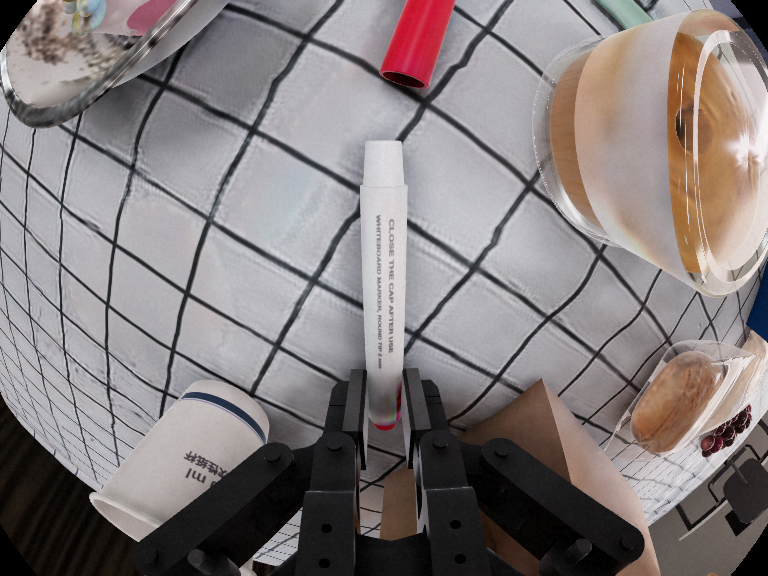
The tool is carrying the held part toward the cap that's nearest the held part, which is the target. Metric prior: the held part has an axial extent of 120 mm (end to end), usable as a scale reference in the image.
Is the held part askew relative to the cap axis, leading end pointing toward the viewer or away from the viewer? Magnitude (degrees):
0 degrees
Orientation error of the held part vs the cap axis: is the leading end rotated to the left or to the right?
left
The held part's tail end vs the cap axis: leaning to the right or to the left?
right
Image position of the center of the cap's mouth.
[403, 79]
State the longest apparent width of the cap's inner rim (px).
44
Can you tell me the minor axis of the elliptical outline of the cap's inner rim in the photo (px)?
10
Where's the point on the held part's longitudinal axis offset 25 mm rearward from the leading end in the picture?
[383, 218]
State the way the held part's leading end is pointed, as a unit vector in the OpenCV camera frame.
[0.00, -0.91, -0.41]
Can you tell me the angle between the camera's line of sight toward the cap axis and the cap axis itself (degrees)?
76
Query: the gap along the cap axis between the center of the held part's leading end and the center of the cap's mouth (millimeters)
21.1
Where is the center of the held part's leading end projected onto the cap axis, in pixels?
[383, 141]
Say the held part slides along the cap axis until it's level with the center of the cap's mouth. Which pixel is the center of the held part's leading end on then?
[403, 79]
